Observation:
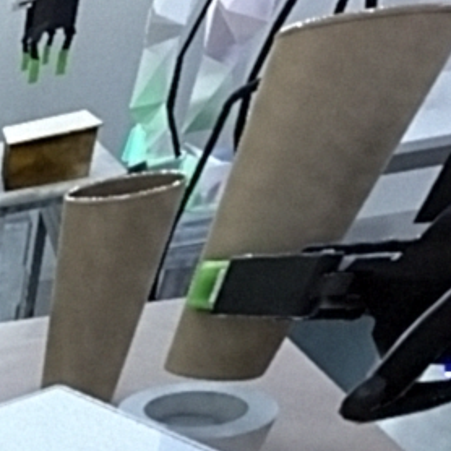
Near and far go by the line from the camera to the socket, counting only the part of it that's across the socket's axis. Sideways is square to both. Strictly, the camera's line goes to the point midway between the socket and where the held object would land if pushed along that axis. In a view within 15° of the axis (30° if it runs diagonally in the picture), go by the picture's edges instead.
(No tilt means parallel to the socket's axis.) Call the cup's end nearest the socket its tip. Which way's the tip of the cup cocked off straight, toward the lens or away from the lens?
Toward
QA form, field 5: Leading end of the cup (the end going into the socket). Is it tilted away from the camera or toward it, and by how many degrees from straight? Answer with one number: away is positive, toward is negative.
-9°
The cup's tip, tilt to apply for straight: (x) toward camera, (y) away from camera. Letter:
y
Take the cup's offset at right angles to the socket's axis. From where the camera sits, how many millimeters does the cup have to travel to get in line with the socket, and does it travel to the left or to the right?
2.0 mm, to the left
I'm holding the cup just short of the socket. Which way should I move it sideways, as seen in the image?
Left.
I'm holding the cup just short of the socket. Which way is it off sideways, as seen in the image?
Right.
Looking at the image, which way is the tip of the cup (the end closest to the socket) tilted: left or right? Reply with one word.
left
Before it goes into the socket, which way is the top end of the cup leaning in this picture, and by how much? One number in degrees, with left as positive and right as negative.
-4°
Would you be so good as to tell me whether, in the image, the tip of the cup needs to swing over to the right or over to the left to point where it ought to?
It needs to swing 4° over to the right.
